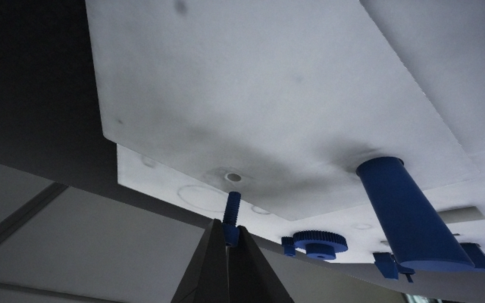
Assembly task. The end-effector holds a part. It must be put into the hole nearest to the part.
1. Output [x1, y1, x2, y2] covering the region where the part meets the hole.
[190, 150, 300, 260]
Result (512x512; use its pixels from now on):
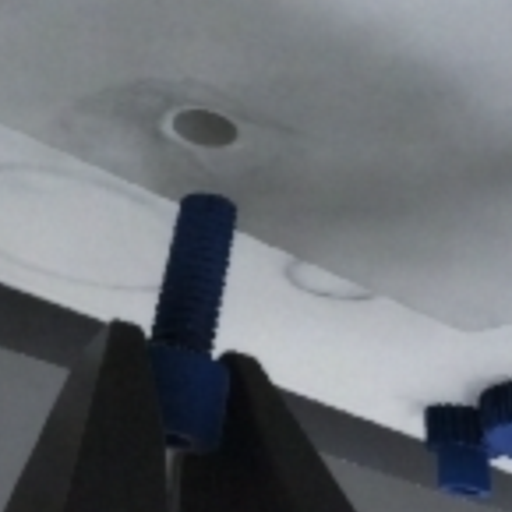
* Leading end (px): (209,206)
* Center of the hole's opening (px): (204,129)
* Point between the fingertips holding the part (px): (179,353)
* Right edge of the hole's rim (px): (236,136)
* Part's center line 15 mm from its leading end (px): (186,319)
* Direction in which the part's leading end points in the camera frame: [0.15, -0.73, 0.67]
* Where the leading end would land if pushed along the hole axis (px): (218,161)

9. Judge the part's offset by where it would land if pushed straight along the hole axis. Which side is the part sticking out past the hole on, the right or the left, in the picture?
right

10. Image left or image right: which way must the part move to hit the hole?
Image left

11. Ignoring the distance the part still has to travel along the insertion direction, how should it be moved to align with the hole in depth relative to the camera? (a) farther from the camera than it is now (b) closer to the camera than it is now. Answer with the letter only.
b

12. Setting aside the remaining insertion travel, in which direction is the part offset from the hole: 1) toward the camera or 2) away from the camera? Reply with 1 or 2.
2
